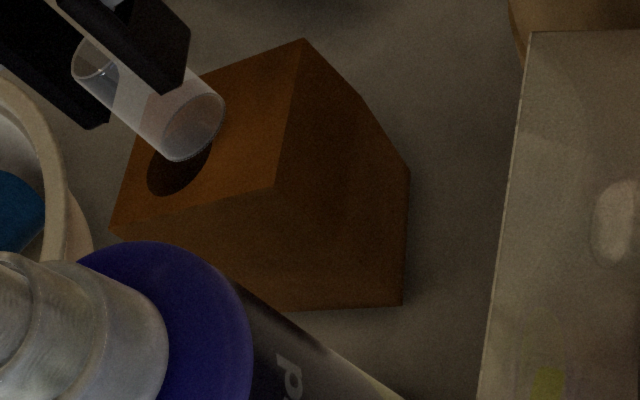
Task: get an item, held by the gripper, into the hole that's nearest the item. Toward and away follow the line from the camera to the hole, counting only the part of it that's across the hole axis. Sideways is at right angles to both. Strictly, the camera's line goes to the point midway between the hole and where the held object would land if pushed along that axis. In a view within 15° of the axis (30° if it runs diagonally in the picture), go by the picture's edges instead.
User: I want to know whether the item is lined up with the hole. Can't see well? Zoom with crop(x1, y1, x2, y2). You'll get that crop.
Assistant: crop(50, 0, 320, 270)
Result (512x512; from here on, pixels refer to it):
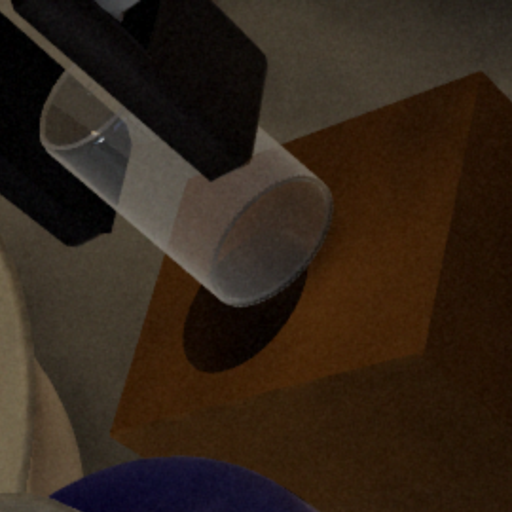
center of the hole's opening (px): [244, 299]
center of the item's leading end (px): [271, 240]
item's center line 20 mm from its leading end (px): [179, 160]
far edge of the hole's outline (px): [210, 272]
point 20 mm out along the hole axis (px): [147, 226]
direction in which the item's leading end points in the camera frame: [0.55, 0.50, 0.67]
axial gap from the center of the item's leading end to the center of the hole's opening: 2.2 mm
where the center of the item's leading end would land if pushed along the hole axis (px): [281, 248]
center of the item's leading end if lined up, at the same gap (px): [234, 292]
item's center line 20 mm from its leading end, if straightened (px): [175, 163]
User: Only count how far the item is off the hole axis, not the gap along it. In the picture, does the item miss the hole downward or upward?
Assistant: It misses upward in the picture.
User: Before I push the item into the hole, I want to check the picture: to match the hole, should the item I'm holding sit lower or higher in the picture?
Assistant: lower
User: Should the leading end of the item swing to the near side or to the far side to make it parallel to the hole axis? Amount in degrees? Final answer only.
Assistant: near side, 1°
